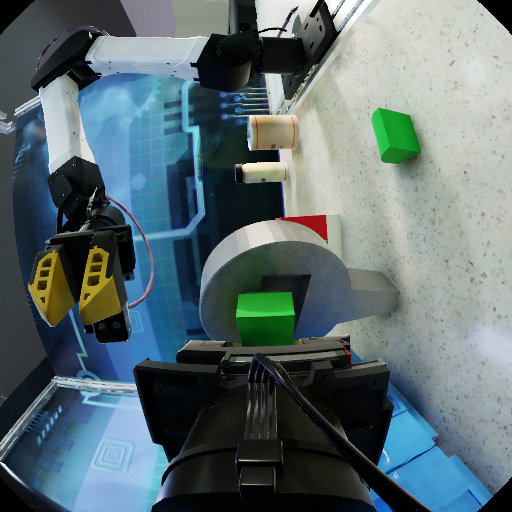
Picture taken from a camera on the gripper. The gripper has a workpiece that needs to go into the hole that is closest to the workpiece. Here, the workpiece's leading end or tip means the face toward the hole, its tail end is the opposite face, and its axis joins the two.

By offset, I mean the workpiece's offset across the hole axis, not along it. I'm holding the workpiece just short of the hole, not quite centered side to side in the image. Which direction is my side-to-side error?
Leftward.
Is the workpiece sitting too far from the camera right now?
Yes
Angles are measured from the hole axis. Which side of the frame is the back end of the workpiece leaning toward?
Left
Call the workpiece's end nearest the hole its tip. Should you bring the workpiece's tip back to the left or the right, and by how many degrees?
The left, 10°
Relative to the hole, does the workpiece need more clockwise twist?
Yes.
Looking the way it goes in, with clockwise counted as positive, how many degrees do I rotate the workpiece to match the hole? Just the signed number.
+10
